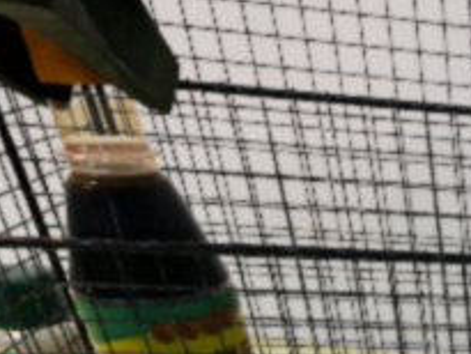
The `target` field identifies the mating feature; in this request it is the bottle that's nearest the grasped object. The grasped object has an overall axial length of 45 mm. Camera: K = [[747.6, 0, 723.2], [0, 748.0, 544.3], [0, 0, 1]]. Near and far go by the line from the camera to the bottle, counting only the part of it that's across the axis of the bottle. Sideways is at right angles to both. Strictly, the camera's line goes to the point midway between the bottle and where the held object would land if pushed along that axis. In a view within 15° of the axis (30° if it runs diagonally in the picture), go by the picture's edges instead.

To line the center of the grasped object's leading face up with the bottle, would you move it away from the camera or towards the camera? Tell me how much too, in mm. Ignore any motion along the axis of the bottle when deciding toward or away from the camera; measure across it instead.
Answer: Hard to tell from this view: probably between 11.0 mm towards and 7.0 mm away. A closer look or another angle would help.
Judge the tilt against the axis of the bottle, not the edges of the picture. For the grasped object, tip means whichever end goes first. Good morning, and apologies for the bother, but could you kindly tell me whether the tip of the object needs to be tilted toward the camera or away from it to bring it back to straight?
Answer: Away
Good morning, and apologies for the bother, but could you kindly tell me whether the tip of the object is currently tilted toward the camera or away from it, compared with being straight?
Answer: Toward
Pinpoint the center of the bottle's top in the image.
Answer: [106, 141]
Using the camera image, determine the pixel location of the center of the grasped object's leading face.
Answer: [95, 81]
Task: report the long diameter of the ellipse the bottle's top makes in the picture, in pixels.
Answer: 87
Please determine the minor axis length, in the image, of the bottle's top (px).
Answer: 13
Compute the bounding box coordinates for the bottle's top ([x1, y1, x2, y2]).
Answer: [61, 135, 148, 148]
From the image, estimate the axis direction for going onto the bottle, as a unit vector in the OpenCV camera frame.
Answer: [-0.10, 0.80, 0.59]
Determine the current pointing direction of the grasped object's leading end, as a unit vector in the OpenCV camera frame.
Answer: [-0.05, 0.82, 0.57]
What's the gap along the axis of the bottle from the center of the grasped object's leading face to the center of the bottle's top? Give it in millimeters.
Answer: 19.9 mm
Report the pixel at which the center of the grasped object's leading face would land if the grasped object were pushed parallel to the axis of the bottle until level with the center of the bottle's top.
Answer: [116, 144]
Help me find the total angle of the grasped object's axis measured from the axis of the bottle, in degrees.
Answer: 3
